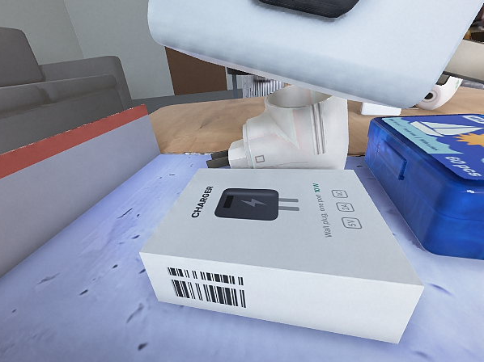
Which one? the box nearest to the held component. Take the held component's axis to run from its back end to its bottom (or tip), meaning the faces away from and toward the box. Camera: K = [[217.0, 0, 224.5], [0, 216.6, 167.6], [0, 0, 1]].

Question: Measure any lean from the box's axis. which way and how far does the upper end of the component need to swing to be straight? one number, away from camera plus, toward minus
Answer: -6.8°
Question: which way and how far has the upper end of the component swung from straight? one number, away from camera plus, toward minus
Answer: +6.8°
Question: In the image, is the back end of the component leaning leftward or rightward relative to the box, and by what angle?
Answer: Rightward, 19.4°
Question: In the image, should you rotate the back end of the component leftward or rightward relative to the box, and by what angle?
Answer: Leftward, 19.4°
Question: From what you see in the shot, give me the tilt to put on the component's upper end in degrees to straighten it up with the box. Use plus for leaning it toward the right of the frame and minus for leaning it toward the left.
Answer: -19.4°
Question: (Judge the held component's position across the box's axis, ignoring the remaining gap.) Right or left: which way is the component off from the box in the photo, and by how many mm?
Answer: Right, 3 mm
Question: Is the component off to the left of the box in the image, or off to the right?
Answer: It's off to the right.
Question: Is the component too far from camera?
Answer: No
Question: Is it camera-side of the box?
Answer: Yes.
